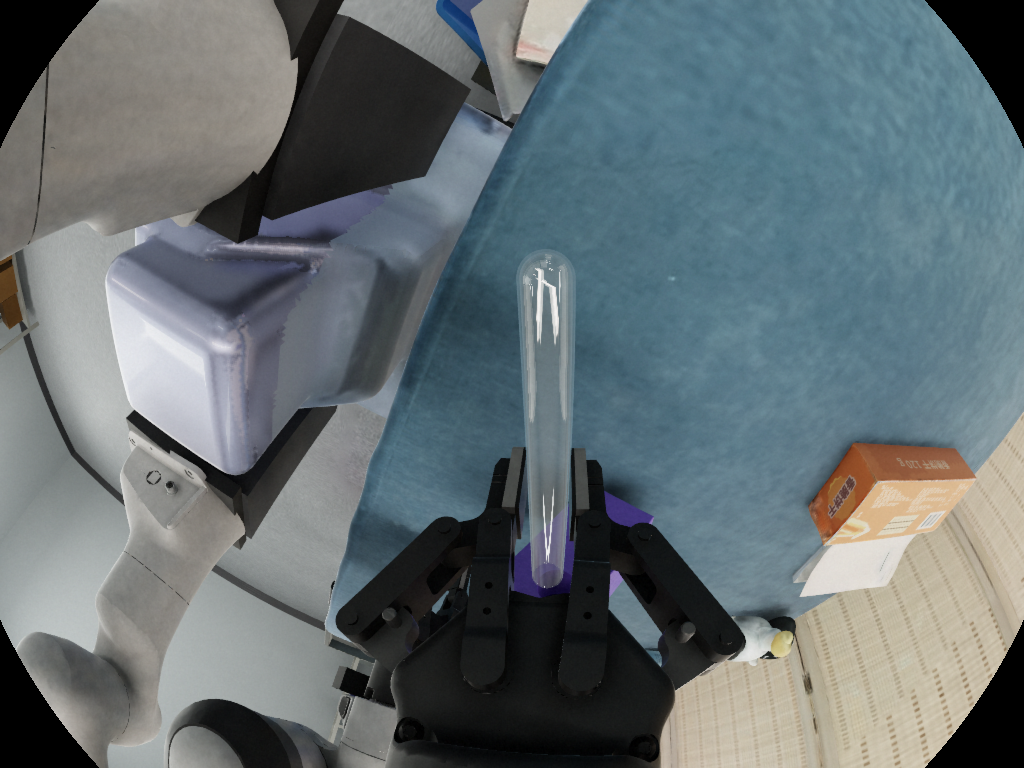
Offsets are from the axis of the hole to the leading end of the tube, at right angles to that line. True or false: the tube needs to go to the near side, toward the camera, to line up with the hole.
True
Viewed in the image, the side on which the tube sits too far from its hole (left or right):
Left
